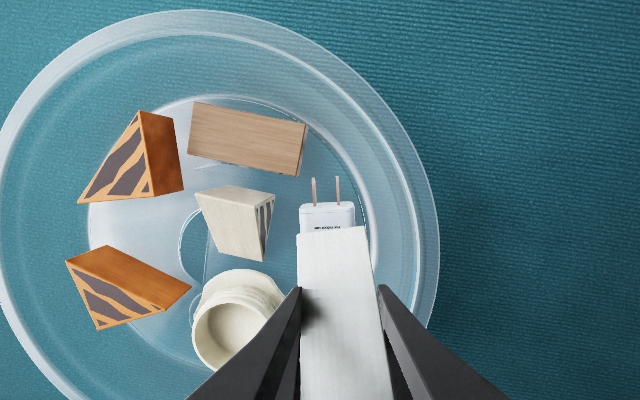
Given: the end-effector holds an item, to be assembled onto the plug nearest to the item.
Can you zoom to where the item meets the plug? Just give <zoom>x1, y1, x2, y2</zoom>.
<zoom>170, 150, 420, 400</zoom>
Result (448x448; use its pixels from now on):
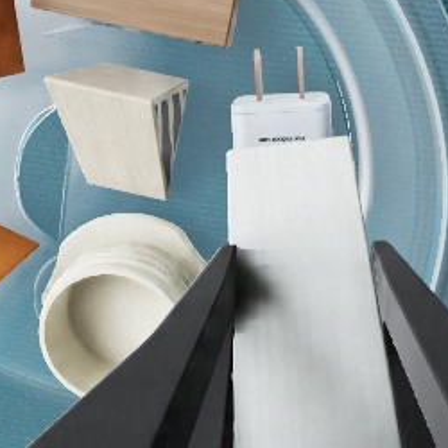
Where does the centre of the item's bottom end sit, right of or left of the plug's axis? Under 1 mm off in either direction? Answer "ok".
right
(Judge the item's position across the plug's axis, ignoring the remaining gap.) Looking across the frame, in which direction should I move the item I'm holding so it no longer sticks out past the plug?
To the left.
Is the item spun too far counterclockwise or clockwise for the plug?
Counterclockwise
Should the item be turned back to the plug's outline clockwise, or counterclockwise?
clockwise
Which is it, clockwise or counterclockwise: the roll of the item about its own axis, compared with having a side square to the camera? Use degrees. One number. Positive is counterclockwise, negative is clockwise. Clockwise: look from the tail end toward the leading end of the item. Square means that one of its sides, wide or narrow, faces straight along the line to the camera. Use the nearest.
7
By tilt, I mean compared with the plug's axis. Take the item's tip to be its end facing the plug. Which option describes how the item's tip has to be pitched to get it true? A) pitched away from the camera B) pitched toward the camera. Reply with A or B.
A
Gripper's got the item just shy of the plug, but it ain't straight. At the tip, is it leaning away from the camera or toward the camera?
Toward
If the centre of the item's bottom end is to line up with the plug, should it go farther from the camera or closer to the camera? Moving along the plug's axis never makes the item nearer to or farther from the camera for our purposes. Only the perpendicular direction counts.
closer
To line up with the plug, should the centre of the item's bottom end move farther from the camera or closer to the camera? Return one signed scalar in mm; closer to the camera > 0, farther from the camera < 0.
1.9
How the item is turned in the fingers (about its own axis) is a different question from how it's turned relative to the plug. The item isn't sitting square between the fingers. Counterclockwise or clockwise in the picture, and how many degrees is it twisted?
Counterclockwise, 5°
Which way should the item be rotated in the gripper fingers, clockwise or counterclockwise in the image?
Clockwise
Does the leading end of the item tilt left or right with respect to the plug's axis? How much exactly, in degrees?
0°
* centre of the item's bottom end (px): (299, 226)
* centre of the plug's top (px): (283, 177)
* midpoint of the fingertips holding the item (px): (305, 265)
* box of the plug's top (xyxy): [233, 101, 332, 250]
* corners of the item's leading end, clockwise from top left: (226, 149), (349, 134), (369, 299), (254, 310)
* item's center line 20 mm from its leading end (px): (300, 275)
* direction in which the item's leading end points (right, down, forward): [0.05, -0.22, 0.97]
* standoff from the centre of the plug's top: 28.8 mm
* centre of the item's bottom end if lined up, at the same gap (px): (280, 217)
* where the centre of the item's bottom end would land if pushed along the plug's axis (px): (299, 184)
